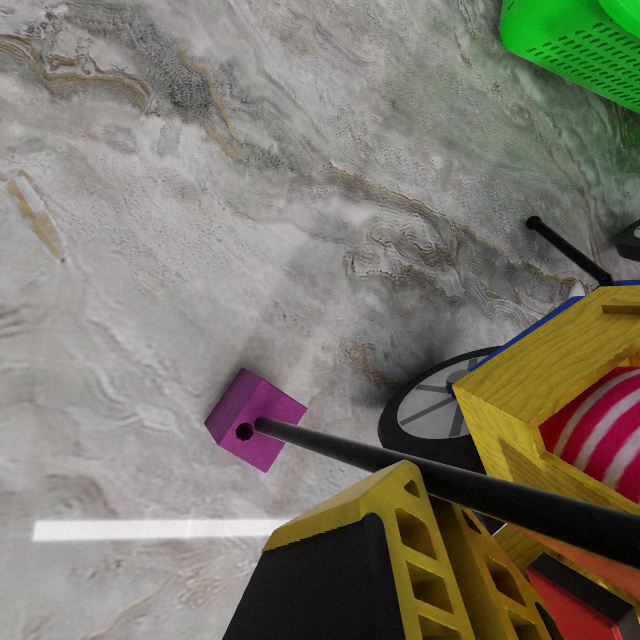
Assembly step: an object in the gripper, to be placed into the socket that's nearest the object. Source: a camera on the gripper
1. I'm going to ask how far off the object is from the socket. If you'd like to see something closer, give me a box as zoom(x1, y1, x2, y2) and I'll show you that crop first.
zoom(200, 380, 300, 480)
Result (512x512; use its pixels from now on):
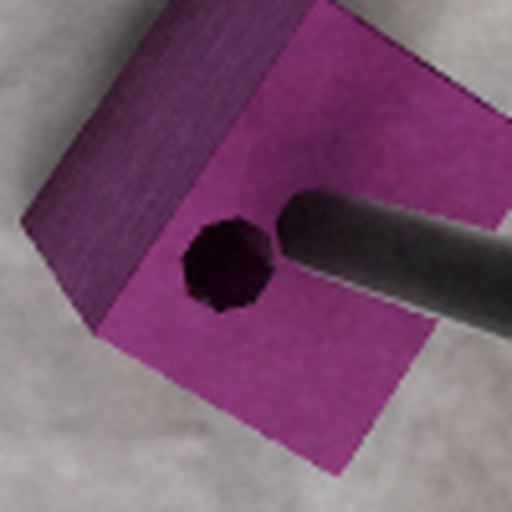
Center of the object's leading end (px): (308, 226)
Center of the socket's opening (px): (228, 264)
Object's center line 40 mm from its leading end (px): (460, 274)
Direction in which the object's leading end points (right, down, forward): [-0.45, 0.09, 0.89]
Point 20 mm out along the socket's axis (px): (277, 318)
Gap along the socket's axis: 3.1 mm
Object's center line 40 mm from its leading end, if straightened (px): (428, 335)
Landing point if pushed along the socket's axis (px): (300, 219)
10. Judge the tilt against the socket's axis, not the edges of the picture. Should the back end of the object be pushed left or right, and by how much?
Left, 4°
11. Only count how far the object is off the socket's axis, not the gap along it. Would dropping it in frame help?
Yes
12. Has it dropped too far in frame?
No
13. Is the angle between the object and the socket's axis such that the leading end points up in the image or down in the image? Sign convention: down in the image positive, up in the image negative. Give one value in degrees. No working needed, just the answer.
7
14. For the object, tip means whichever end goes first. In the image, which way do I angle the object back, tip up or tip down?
Tip up
